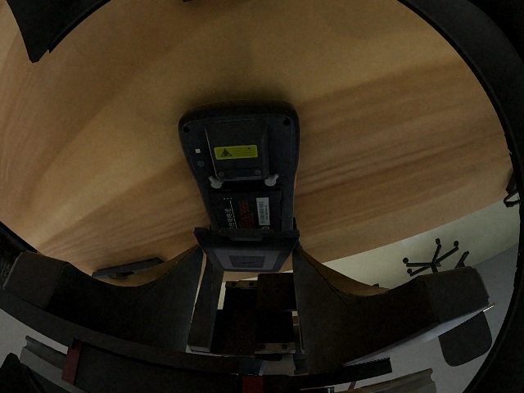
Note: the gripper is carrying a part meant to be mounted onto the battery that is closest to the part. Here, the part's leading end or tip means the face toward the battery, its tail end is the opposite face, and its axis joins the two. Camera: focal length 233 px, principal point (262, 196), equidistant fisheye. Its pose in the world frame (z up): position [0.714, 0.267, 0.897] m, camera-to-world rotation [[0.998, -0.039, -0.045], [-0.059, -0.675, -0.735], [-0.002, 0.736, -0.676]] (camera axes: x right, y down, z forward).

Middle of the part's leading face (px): (247, 250)
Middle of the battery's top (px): (249, 224)
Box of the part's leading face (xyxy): [191, 226, 301, 264]
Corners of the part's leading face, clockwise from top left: (191, 226), (301, 229), (281, 264), (215, 262)
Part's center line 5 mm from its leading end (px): (247, 257)
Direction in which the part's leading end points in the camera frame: [0.01, -0.88, 0.48]
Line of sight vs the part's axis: 74.8°
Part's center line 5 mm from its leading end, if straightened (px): (247, 256)
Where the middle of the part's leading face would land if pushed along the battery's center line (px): (248, 220)

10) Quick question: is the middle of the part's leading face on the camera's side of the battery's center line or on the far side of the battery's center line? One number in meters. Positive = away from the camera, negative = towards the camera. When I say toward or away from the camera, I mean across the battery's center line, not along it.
-0.0053

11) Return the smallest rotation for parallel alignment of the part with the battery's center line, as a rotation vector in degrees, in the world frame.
[-14, 1, 0]

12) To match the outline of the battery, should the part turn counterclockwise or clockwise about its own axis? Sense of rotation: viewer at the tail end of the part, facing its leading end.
Counterclockwise

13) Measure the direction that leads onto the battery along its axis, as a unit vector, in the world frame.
[0.00, 0.00, -1.00]

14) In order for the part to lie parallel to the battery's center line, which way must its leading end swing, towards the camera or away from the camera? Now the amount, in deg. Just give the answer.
14.0° away

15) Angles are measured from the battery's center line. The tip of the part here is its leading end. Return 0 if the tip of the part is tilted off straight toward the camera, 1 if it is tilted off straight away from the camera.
0
